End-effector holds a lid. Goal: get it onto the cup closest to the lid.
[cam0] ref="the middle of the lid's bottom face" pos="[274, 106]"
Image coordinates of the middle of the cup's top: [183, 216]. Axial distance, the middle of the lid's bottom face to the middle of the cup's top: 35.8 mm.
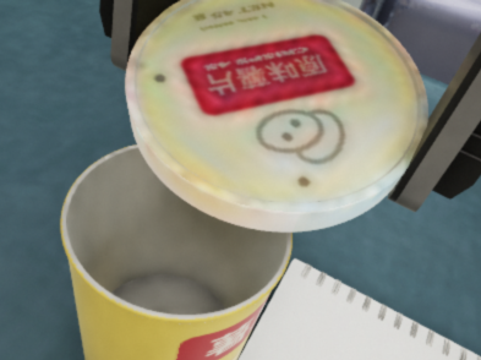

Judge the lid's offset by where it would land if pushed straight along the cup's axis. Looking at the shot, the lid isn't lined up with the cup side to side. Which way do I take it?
Left

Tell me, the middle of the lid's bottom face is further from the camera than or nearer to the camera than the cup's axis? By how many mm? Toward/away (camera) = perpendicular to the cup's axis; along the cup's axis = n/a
11.9 mm further

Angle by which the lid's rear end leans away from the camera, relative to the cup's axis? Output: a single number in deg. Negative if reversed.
-13

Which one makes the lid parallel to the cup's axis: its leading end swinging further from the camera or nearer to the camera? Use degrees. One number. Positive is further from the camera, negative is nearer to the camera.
-13
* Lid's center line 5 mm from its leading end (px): [277, 91]
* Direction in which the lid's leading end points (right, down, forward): [-0.09, 0.44, 0.89]
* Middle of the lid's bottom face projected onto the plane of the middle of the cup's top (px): [244, 201]
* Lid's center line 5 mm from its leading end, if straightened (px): [279, 89]
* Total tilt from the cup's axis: 14°
